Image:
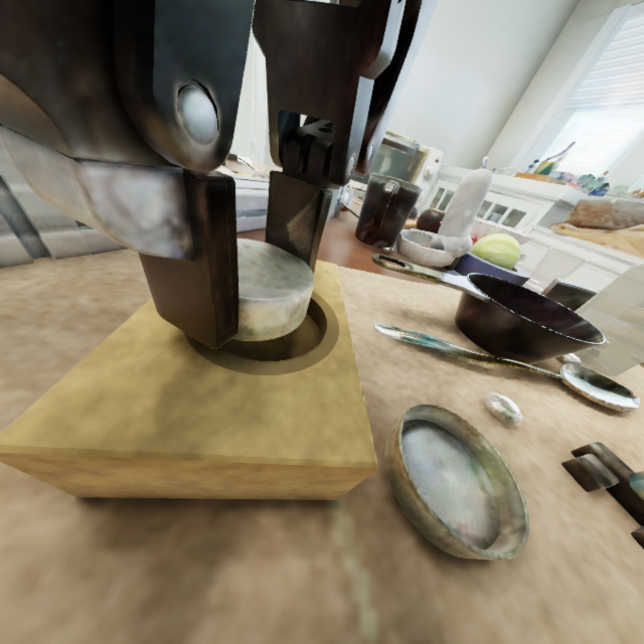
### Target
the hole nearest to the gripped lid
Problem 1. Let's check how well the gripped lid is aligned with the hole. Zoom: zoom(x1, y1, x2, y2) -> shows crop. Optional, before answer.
zoom(70, 200, 360, 490)
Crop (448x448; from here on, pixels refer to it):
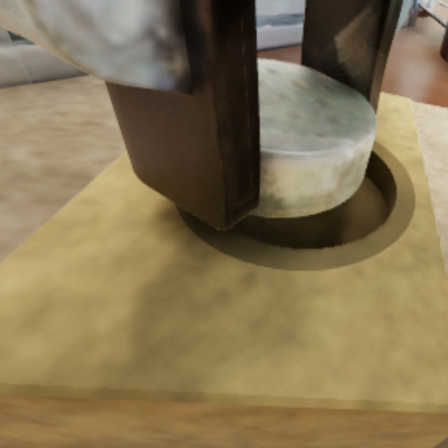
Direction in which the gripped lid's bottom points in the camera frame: [-0.26, 0.76, 0.60]

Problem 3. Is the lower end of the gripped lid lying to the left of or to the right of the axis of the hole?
Left
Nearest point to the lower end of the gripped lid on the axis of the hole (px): (308, 164)
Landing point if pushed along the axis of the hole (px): (280, 168)
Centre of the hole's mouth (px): (307, 174)
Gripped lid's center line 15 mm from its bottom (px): (284, 100)
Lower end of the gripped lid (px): (280, 158)

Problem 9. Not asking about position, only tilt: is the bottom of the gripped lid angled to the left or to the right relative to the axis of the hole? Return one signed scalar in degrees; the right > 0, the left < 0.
-1

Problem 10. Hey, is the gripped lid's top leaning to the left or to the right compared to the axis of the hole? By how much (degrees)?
Right, 1 degree
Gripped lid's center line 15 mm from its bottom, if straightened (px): (282, 100)

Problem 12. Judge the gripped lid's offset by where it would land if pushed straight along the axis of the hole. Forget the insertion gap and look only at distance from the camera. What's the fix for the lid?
Move it toward the camera.
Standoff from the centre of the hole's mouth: 3.1 mm
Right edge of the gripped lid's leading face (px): (364, 167)
